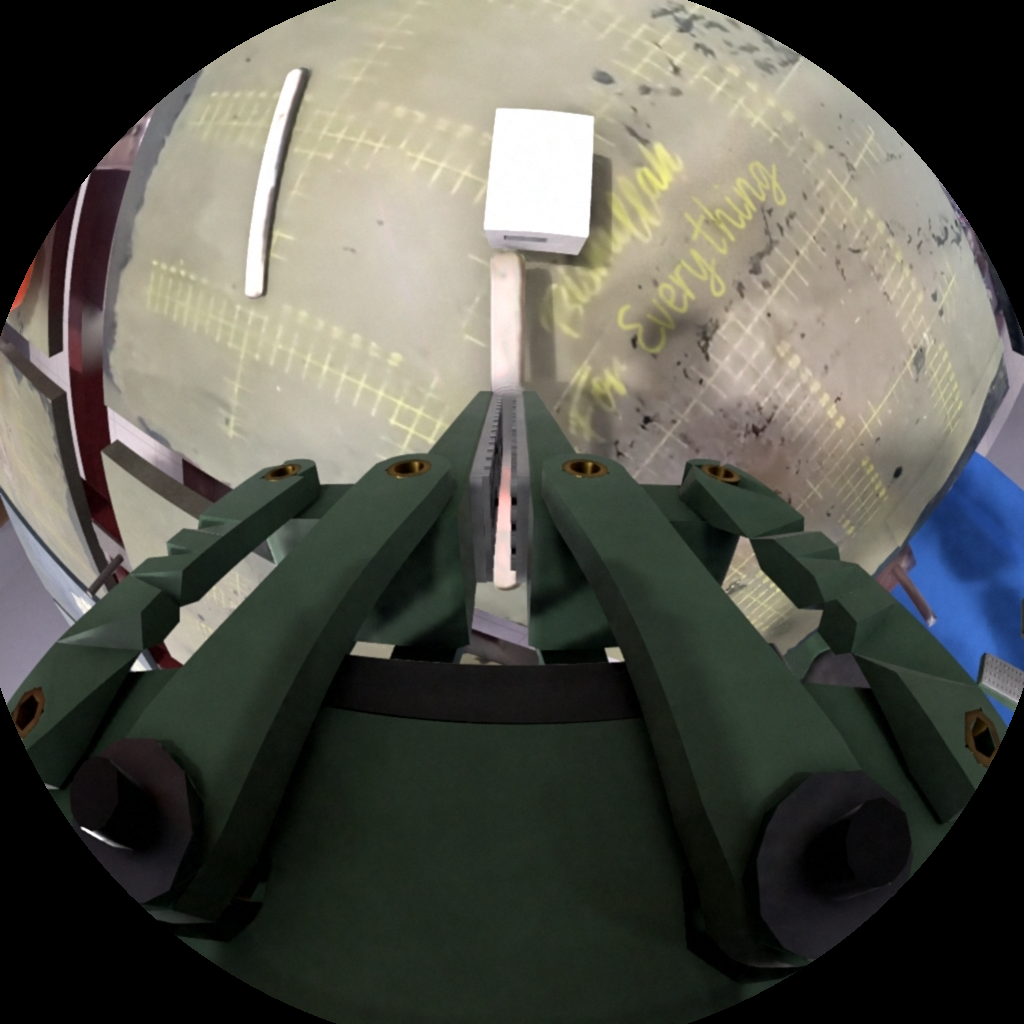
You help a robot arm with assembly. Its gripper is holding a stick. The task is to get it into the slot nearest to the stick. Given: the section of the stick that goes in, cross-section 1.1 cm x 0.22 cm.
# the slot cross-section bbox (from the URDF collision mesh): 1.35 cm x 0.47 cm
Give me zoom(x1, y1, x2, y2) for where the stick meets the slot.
zoom(420, 210, 590, 380)
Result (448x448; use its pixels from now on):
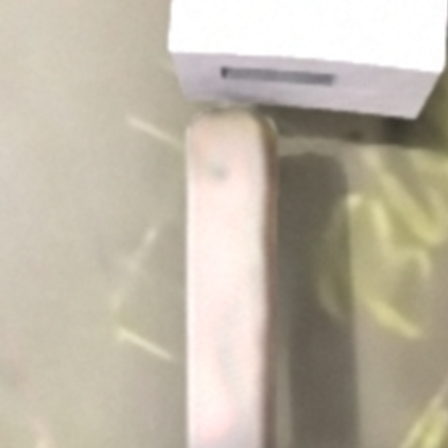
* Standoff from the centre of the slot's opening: 2.2 mm
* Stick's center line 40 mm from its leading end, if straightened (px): [209, 415]

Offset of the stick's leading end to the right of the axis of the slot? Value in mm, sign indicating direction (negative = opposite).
-5.2

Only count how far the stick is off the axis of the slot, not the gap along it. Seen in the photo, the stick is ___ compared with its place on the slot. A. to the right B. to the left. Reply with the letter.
B
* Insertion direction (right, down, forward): [0.07, -0.92, -0.40]

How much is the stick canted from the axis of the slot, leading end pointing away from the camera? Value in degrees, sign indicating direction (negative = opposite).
0.0
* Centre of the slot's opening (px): [279, 76]
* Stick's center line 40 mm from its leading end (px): [231, 415]

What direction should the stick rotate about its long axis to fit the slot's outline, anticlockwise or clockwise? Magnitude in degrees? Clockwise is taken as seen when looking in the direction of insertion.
Anticlockwise, 9.8°
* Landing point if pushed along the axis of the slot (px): [233, 92]

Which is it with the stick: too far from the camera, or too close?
Too far from the camera, 7.9 mm.
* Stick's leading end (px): [232, 107]
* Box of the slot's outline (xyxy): [219, 66, 339, 86]
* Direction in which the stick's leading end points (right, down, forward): [0.00, -0.92, -0.40]

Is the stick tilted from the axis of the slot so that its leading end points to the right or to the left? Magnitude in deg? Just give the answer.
Left, 3.8°

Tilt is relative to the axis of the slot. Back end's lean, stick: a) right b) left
a
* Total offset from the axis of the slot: 9.4 mm
